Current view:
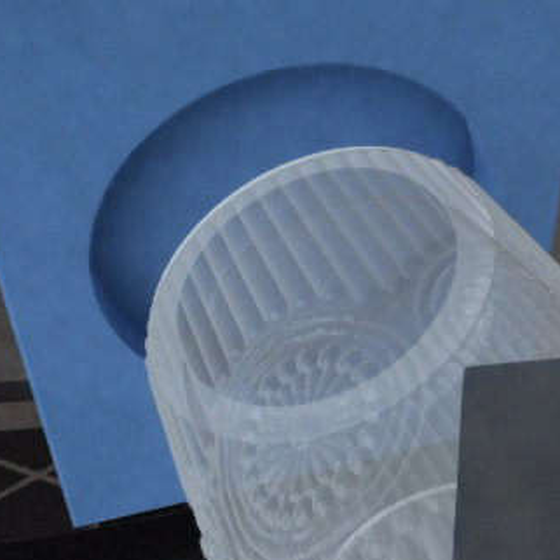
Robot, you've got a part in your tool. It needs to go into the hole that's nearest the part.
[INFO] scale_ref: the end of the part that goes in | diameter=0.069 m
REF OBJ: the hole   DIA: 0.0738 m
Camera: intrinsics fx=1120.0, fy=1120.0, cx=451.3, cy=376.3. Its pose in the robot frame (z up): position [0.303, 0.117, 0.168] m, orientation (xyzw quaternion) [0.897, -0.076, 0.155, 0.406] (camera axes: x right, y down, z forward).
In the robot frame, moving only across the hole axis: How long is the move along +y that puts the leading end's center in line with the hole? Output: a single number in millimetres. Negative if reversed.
7
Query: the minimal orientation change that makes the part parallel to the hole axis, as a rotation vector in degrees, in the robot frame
[1, -7, 0]
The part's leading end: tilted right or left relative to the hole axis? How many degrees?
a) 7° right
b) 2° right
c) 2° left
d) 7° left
d
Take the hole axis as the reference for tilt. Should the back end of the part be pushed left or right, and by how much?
Left, 7°
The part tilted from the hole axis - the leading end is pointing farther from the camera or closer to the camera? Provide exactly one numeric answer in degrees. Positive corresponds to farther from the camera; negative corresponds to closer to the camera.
0
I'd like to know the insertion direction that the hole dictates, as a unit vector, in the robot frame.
[0.00, 0.00, -1.00]
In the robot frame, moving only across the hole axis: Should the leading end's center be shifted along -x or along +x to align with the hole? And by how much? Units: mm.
1 mm -x
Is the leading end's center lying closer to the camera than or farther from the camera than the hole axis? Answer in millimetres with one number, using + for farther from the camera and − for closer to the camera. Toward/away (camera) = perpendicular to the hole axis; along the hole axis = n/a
7
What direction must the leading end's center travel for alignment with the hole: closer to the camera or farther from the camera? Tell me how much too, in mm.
7 mm closer
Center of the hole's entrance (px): (302, 246)
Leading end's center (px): (323, 295)
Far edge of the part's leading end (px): (365, 398)
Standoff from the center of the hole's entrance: 6 mm
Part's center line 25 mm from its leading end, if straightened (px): (363, 394)
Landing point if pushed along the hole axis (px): (314, 274)
